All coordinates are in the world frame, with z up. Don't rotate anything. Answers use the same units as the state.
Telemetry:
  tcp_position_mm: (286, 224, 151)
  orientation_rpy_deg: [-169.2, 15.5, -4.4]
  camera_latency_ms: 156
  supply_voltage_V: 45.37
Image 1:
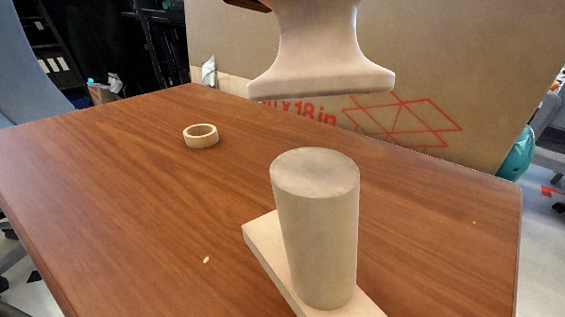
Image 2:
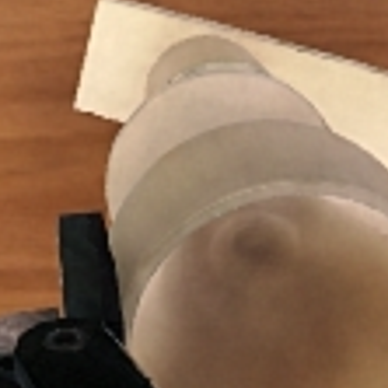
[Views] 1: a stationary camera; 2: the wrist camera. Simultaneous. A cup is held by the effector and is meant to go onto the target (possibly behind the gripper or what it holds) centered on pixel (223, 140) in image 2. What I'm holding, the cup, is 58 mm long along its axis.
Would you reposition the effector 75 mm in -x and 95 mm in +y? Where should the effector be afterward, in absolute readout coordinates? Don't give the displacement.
(211, 319, 151)
